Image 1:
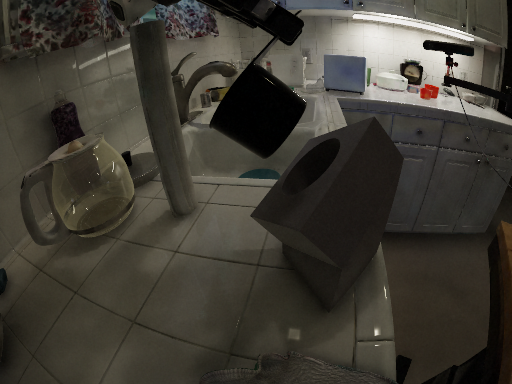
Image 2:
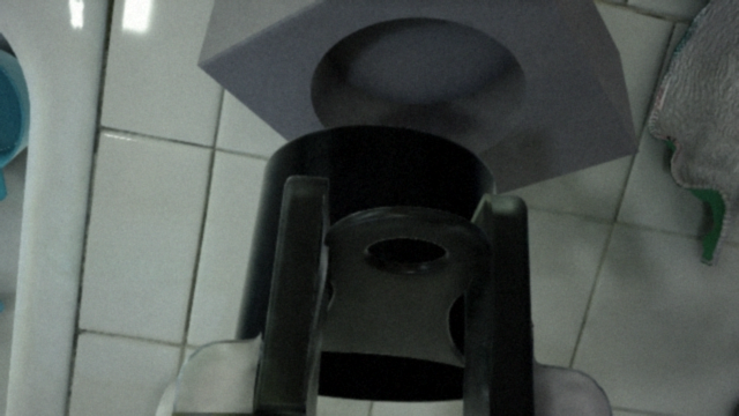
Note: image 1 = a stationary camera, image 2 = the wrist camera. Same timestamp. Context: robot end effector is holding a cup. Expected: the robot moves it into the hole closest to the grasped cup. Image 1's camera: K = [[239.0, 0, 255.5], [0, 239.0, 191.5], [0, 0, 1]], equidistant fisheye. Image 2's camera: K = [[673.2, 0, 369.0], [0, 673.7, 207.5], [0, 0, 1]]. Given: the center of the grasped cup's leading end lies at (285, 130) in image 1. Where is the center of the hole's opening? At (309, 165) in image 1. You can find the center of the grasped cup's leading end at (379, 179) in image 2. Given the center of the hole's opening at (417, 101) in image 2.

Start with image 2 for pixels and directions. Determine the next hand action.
Swing the cup's back end 8.8° nearer to the camera, pivoting on its leading end. Move the cup 11.2 mm to the right and 6.0 mm further from the camera. Then slide it straight in.
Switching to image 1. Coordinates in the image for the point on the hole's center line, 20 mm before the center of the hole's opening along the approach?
(295, 151)
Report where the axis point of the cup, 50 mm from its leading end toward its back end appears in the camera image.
(242, 100)
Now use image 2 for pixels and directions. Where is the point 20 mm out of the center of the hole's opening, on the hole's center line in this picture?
(416, 146)
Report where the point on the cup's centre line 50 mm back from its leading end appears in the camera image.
(368, 340)
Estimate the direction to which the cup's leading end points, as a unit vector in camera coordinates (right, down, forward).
[0.07, -0.91, 0.41]
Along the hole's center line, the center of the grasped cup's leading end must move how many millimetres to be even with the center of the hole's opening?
38.2 mm
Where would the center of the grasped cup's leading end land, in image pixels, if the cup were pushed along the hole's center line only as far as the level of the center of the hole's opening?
(385, 88)
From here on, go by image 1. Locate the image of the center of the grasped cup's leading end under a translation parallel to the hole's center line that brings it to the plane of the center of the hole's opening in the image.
(312, 158)
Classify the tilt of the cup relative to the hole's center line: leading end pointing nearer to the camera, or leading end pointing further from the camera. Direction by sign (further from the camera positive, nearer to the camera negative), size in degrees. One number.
-1.4
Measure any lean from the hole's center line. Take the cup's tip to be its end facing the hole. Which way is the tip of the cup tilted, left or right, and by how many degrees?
Right, 8.7 degrees
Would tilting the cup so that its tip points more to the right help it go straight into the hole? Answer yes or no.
no
